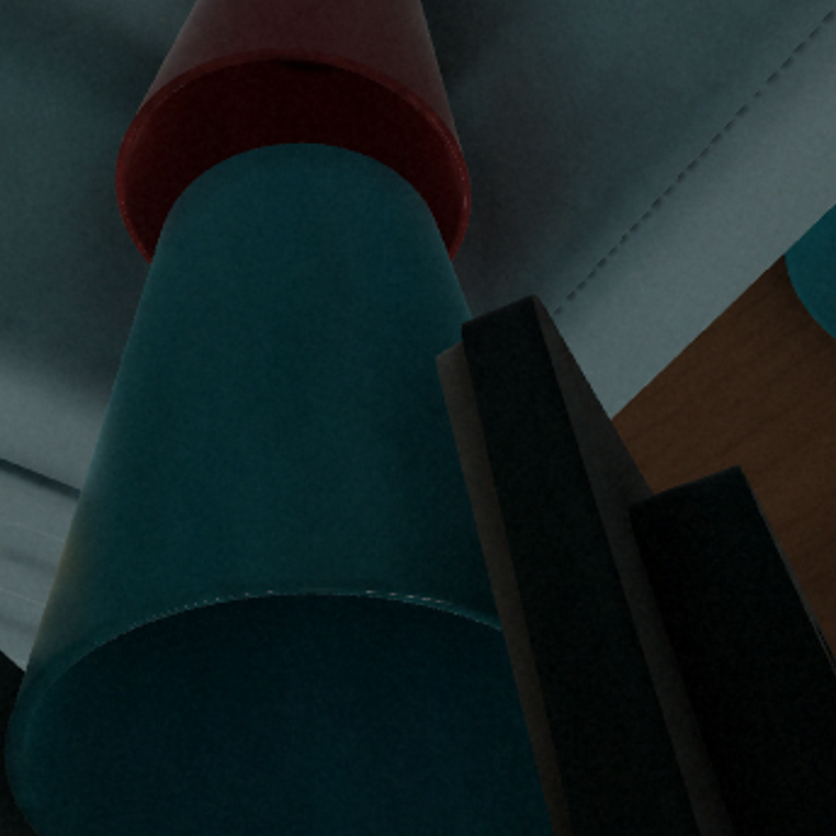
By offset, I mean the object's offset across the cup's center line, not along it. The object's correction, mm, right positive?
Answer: -1.8 mm

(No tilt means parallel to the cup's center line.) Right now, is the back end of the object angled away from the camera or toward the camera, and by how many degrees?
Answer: Toward the camera, 3 degrees

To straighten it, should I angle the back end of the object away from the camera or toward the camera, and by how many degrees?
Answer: Away from the camera, 3 degrees

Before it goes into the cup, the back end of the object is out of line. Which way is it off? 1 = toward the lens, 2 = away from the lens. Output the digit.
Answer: 1

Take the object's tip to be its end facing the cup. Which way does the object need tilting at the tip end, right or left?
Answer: Right

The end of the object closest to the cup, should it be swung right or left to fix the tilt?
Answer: It should be swung right.

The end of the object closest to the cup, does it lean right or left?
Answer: It leans left.
